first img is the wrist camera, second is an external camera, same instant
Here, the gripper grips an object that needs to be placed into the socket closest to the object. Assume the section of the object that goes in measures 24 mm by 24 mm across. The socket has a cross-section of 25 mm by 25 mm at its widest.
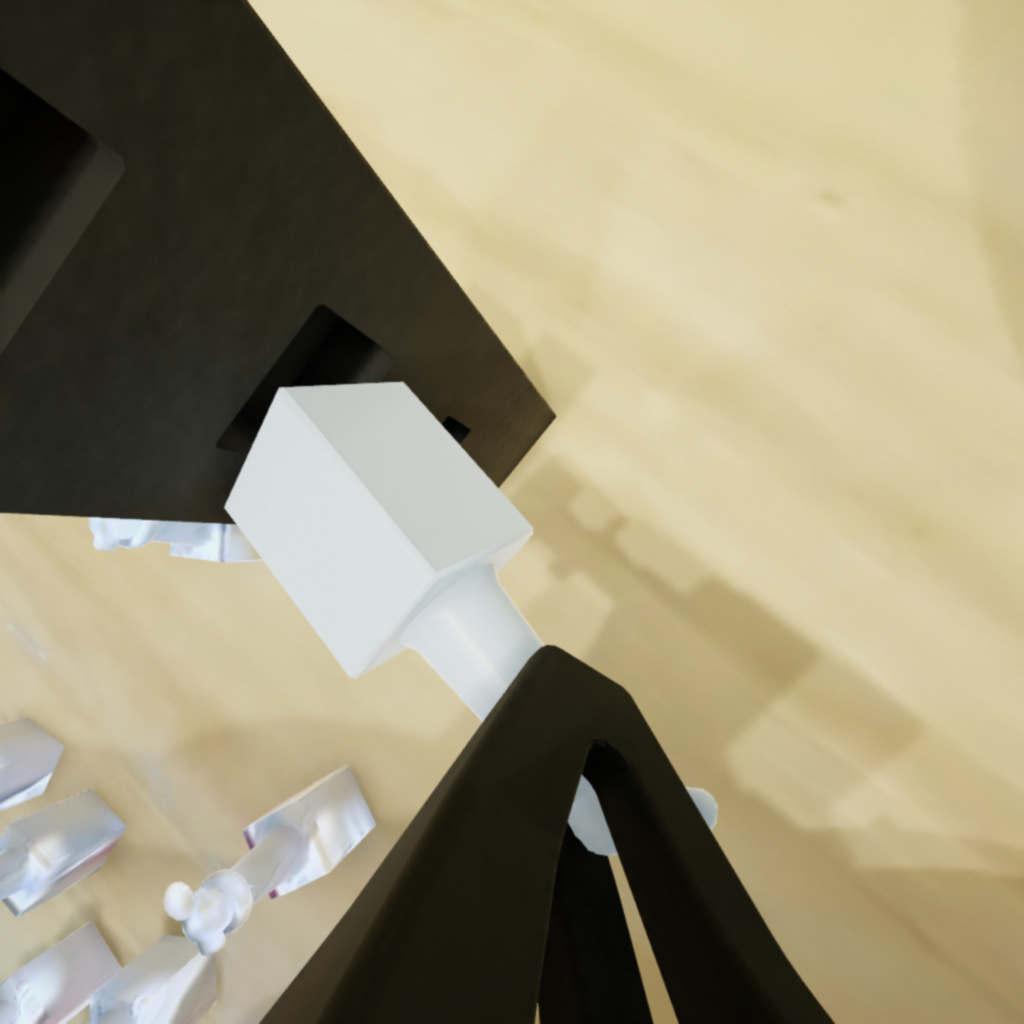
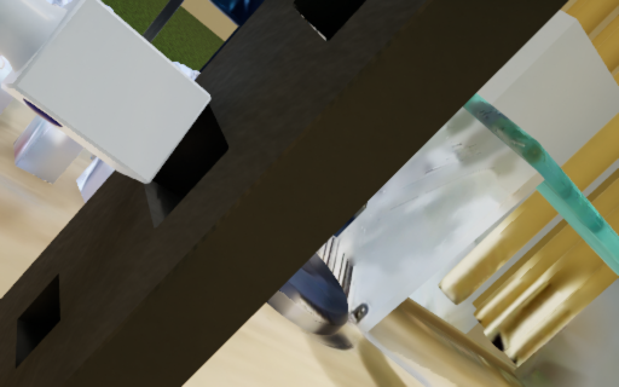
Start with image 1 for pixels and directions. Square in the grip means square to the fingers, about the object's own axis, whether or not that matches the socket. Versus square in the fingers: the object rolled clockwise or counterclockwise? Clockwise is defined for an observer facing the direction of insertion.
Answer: counterclockwise
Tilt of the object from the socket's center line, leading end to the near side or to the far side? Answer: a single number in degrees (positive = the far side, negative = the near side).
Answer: 0
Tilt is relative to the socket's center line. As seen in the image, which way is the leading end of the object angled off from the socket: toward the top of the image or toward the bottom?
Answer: top
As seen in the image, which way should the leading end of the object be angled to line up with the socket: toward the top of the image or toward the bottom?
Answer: bottom
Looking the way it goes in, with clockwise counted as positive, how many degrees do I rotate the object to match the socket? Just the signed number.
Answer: +24
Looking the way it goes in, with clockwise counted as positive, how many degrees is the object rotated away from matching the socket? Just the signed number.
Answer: -24
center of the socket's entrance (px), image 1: (315, 397)
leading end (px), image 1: (315, 440)
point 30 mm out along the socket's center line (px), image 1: (453, 519)
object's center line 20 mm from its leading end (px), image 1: (393, 535)
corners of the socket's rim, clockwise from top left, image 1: (320, 301), (397, 358), (312, 469), (212, 447)
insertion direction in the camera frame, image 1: [-0.74, -0.64, 0.21]
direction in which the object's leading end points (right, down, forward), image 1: [-0.65, -0.73, 0.23]
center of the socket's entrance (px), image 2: (181, 161)
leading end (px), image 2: (164, 137)
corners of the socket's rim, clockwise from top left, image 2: (206, 98), (229, 148), (154, 229), (141, 172)
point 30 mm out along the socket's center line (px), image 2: (68, 86)
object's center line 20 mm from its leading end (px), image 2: (92, 81)
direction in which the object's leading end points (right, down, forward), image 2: [0.67, 0.56, 0.48]
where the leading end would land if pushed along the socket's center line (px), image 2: (181, 148)
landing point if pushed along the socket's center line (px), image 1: (294, 420)
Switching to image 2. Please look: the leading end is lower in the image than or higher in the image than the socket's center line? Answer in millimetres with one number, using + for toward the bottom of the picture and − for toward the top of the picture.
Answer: -2.4
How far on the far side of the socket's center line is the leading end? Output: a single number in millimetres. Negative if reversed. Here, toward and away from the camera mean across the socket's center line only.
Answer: 4.3
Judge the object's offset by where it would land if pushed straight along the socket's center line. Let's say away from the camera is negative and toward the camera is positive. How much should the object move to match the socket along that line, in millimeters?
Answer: +4.3 mm
